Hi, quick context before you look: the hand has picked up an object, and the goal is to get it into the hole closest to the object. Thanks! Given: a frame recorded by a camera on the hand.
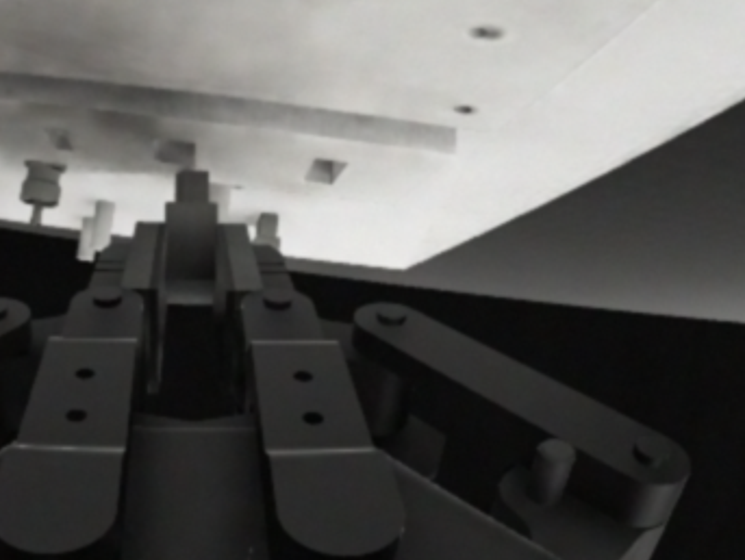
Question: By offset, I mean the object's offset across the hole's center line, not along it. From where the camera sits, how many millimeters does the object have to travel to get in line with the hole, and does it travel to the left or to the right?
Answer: 5.4 mm, to the left
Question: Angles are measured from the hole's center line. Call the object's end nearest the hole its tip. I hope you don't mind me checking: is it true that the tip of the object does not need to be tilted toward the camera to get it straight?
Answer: No
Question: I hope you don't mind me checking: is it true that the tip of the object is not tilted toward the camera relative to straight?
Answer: Yes
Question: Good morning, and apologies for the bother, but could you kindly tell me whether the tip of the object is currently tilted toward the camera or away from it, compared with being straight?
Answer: Away
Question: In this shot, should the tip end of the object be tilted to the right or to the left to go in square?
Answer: It should be tilted to the right.
